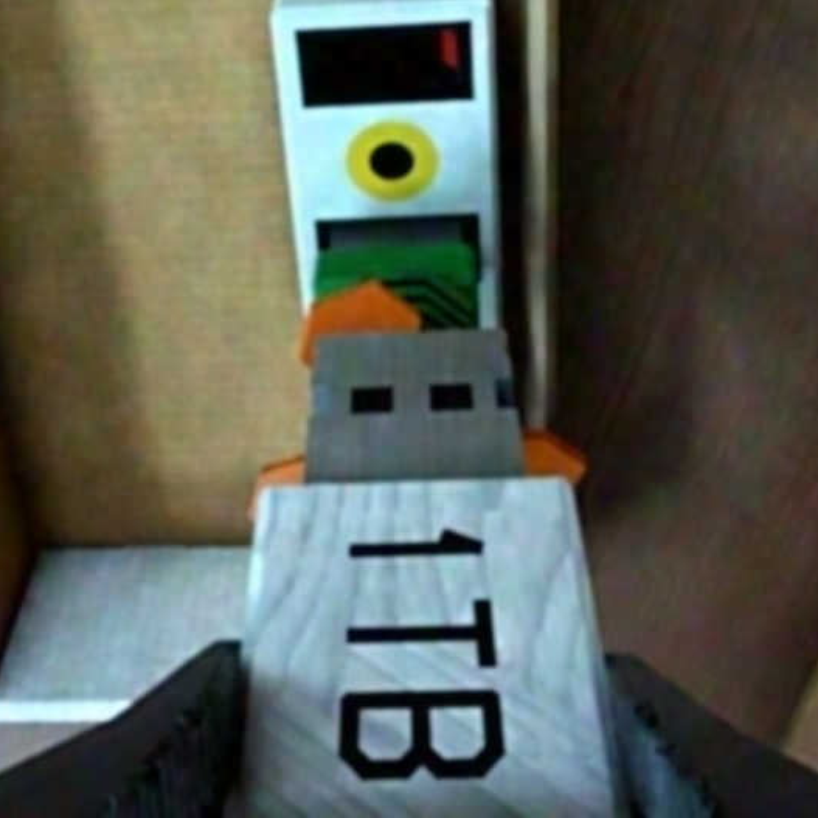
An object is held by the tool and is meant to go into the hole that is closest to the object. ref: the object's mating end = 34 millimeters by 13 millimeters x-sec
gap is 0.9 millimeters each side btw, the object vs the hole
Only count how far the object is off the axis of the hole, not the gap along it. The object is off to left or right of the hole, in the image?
Right

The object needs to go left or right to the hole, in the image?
Left

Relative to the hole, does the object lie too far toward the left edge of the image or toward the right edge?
It lies too far toward the right edge.

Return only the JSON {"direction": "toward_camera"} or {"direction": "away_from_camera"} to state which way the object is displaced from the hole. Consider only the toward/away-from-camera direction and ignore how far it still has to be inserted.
{"direction": "away_from_camera"}
